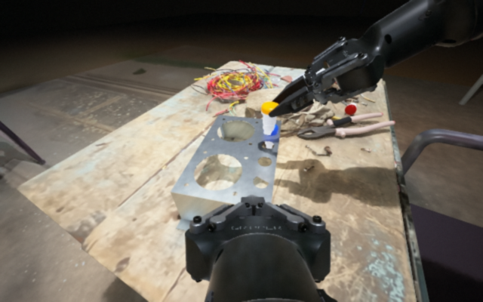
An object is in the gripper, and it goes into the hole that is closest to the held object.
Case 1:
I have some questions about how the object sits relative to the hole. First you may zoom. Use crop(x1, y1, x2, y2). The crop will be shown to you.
crop(220, 100, 320, 200)
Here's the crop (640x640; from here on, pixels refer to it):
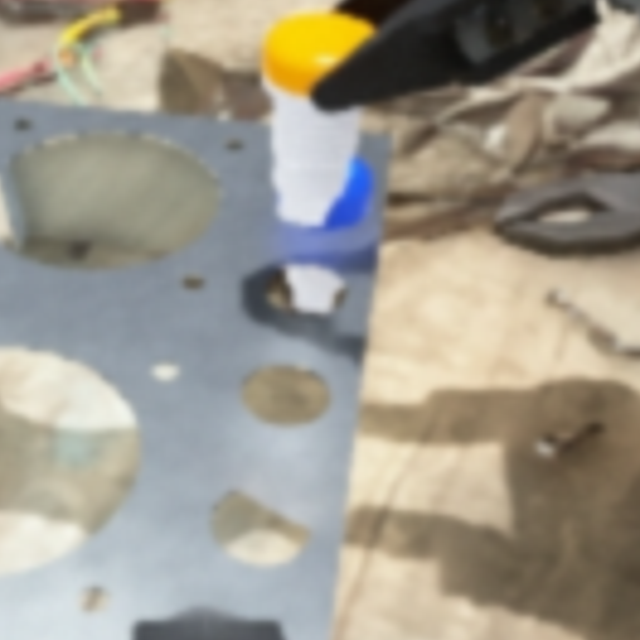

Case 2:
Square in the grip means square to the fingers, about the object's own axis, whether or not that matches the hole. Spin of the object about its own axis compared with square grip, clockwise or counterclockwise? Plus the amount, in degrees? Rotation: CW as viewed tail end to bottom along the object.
Can't tell exactly from this view: somewhere between 35.0° clockwise and 1.0° clockwise. A closer look or another angle would help.

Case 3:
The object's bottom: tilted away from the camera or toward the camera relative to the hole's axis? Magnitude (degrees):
Away, 0.3°

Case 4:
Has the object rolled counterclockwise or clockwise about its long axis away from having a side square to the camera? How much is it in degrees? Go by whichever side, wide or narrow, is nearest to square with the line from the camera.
Hard to tell from this view: probably between 18.0° clockwise and 16.0° counterclockwise. A closer look or another angle would help.

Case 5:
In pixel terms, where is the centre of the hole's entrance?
(306, 289)

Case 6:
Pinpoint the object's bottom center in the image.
(306, 211)

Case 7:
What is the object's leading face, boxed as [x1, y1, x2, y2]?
[277, 192, 336, 231]

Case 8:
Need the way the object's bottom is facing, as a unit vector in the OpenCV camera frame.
[0.02, 0.74, 0.67]

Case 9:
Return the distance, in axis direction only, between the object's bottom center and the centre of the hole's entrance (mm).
25.3 mm

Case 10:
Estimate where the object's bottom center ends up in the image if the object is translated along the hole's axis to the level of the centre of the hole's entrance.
(300, 287)

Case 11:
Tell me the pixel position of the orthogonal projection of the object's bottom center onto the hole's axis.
(312, 212)
